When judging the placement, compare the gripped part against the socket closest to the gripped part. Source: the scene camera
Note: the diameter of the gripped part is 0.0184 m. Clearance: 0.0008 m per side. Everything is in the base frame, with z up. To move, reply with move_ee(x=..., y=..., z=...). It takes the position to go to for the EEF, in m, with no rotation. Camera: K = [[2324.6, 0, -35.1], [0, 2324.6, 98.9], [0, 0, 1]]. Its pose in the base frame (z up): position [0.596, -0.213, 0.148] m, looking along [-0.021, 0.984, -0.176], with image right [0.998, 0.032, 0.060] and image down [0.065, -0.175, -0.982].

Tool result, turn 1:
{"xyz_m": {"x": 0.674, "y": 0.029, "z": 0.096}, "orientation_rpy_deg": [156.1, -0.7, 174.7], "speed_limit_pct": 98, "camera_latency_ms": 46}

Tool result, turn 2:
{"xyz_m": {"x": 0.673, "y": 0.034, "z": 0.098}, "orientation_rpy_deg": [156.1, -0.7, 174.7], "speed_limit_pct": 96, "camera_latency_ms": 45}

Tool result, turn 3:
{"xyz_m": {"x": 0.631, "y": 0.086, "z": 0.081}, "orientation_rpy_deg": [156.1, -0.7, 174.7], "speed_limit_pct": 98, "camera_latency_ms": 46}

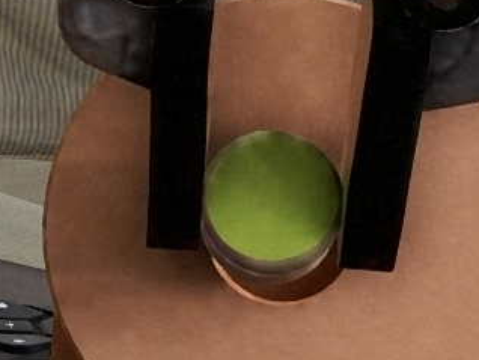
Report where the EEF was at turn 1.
{"x": 0.674, "y": 0.029, "z": 0.096}
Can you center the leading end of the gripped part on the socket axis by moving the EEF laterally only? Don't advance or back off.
move_ee(x=0.633, y=0.085, z=0.079)
